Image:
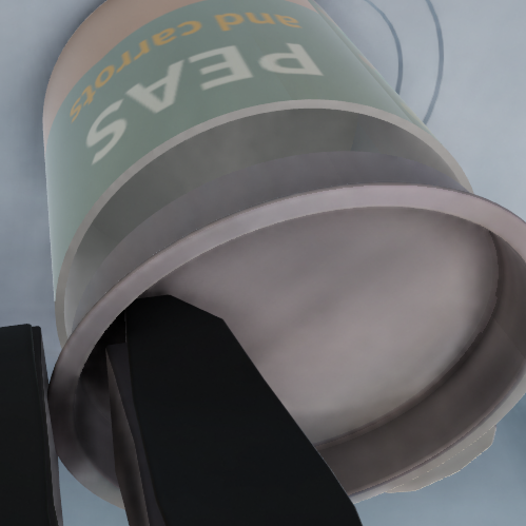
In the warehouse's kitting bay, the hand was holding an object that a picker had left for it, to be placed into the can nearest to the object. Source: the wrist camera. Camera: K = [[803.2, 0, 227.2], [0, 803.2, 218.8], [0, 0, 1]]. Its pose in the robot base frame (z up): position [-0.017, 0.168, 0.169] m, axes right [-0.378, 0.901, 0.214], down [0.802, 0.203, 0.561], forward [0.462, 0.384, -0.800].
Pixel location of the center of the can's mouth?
[276, 297]

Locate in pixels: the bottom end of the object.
[291, 327]

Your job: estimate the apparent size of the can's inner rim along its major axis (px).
422 px

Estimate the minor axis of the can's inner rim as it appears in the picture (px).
313 px

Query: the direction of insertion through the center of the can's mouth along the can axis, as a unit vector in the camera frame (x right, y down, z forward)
[-0.21, -0.56, 0.80]

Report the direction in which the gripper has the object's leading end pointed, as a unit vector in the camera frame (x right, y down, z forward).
[-0.21, -0.65, 0.73]

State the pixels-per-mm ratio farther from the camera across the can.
5.1

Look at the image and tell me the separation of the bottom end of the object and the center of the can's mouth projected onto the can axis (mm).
7.6 mm

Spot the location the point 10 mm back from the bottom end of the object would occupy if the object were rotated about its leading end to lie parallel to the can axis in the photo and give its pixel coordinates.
[313, 380]

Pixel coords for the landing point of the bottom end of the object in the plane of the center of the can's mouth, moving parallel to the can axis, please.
[277, 292]

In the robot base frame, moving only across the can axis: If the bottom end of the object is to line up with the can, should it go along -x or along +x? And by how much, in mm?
+x, 0.9 mm

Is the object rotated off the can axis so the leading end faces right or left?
Right

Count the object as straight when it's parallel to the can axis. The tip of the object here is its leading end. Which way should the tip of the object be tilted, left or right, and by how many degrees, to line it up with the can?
Left, 2 degrees

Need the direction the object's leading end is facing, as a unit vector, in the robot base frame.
[-0.11, -0.04, -0.99]

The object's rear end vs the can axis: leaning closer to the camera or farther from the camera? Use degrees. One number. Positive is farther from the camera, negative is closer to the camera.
6

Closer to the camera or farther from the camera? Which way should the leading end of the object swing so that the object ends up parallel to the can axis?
Farther

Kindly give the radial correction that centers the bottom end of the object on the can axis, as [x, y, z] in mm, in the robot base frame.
[0.9, 0.4, 0.0]

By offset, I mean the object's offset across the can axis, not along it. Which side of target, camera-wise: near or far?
Near.

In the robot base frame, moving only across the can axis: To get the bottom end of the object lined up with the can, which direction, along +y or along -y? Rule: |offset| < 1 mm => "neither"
neither
